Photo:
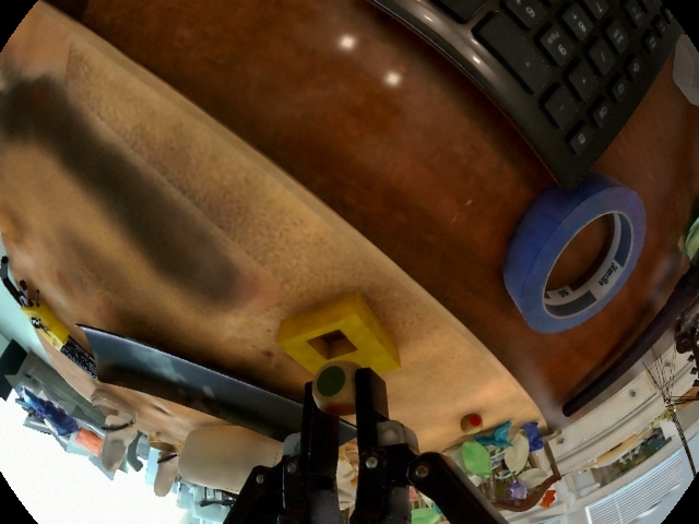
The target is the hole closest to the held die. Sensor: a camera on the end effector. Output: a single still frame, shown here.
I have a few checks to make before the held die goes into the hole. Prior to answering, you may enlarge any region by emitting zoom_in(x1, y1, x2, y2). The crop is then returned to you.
zoom_in(220, 250, 420, 450)
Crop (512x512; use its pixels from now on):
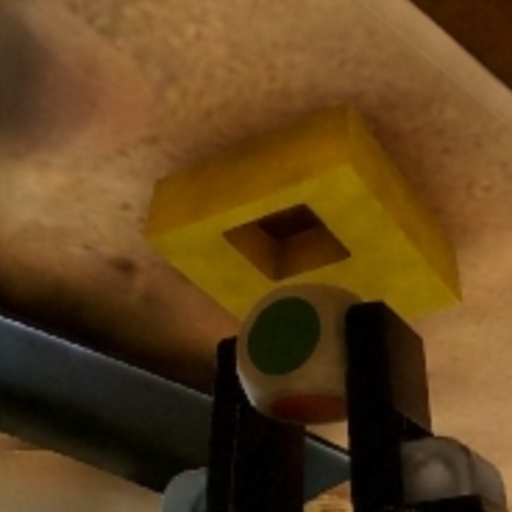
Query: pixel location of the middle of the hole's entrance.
x=287, y=245
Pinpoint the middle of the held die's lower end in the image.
x=312, y=306
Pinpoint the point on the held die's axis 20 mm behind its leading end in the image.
x=311, y=403
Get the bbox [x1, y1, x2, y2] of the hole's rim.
[218, 201, 354, 282]
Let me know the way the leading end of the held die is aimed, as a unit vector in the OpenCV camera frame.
[-0.01, -0.64, 0.76]
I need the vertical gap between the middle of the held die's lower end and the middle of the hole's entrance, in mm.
23 mm
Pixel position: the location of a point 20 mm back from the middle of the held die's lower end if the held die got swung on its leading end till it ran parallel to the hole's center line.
x=311, y=399
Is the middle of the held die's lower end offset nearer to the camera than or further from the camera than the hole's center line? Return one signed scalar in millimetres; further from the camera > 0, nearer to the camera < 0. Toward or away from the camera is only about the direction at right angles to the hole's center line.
-11
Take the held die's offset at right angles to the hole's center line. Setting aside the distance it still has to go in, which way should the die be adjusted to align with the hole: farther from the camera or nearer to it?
Farther
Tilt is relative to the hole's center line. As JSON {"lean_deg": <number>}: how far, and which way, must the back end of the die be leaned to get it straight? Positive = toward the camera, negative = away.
{"lean_deg": 4}
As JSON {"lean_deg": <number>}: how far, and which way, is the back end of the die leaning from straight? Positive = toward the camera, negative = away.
{"lean_deg": -4}
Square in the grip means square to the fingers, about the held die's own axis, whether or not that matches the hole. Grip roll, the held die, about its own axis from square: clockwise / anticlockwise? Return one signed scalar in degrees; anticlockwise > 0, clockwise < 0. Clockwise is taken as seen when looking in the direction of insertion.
-1
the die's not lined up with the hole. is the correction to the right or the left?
to the left
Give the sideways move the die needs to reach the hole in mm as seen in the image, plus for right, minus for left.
-5 mm
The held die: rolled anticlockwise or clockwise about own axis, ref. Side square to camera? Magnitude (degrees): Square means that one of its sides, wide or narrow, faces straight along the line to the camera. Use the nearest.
Anticlockwise, 29°
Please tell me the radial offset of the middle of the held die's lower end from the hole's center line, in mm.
12 mm
